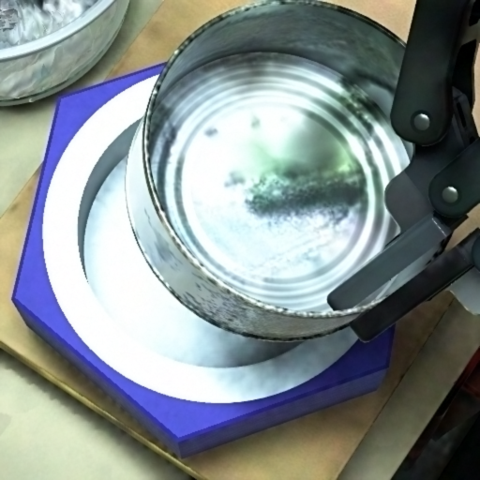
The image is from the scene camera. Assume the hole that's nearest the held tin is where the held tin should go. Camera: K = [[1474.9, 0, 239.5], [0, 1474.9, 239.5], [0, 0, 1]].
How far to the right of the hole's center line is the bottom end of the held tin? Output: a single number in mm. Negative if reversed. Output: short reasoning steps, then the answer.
Leading end at (274, 193), hole at (219, 228)
Gap along the axis ≈ 37.1 mm
Pushed straight in, it lands at (270, 231)
Its miss has a component of 51.6 px to the right
Scale that way ≈ 3.31 px/mm
Offset = 51.6 / 3.31 = 15.6 mm
Answer: 15.6
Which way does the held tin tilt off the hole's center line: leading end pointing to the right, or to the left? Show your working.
Leading end at (274, 193)
30 mm back along its center line: (302, 160)
If it were straight, that would be at (277, 157)
The difference has a component of 25.1 px to the right
At about 3.87 px/mm, that's 25.1 / 3.87 = 6.5 mm
Its rear end leans asin(6.5 / 30) = 13° that way, so its leading end points to the left
Answer: Left
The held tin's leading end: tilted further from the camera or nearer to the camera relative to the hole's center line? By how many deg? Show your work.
Leading end at (274, 193)
30 mm back along its center line: (302, 160)
If it were straight, that would be at (277, 157)
The difference has a component of 1.0 px nearer to the camera
At about 3.66 px/mm, that's 1.0 / 3.66 = 0.3 mm
Its rear end leans asin(0.3 / 30) = 1° that way, so its leading end points further from the camera
Answer: Further, 1°
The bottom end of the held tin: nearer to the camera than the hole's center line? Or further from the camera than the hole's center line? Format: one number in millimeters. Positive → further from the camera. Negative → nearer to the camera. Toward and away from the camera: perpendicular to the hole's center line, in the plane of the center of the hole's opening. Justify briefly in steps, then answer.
Leading end at (274, 193), hole at (219, 228)
Gap along the axis ≈ 37.1 mm
Pushed straight in, it lands at (270, 231)
Its miss has a component of 1.6 px nearer to the camera
Scale that way ≈ 3.18 px/mm
Offset = 1.6 / 3.18 = 0.5 mm
Answer: -0.5
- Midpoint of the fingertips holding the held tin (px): (355, 311)
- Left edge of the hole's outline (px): (76, 223)
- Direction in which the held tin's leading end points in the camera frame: [-0.22, 0.26, 0.94]
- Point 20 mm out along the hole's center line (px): (218, 208)
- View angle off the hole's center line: 17°
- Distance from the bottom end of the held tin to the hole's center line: 15.6 mm
